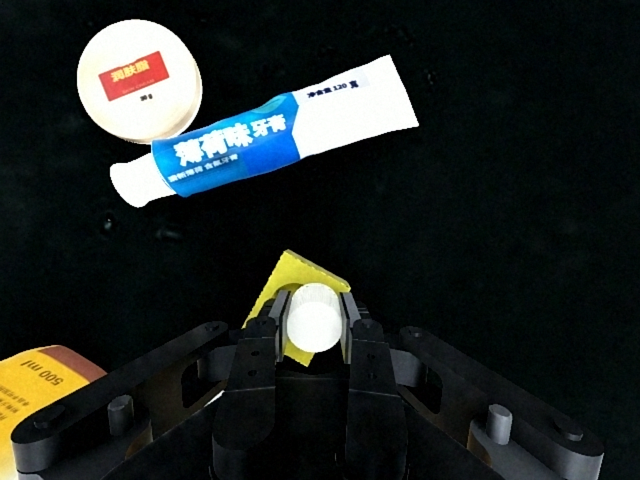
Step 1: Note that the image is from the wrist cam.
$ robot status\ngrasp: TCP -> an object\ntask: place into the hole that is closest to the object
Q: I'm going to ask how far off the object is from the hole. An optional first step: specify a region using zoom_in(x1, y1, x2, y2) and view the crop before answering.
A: zoom_in(240, 220, 400, 380)
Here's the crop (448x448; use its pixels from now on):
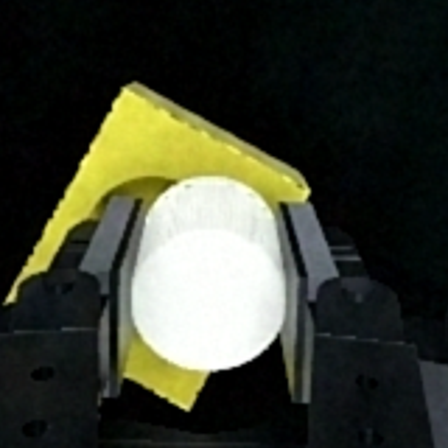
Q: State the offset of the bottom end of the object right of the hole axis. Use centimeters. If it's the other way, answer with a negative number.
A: 1.23
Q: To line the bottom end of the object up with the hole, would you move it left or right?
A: left
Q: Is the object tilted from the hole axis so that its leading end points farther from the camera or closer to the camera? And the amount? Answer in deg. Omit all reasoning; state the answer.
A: closer, 12°
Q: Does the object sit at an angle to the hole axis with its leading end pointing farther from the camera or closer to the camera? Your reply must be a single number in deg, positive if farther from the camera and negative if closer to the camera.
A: -12
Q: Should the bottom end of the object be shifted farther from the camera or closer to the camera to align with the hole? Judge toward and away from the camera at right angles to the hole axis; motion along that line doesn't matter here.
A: farther
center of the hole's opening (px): (151, 245)
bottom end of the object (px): (210, 239)
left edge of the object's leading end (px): (143, 226)
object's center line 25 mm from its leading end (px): (208, 303)
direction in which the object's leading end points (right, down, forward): [-0.01, -0.23, 0.97]
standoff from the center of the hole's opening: 0.55 cm
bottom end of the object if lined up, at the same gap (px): (149, 253)
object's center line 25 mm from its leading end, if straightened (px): (208, 275)
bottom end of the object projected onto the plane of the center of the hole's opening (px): (210, 232)
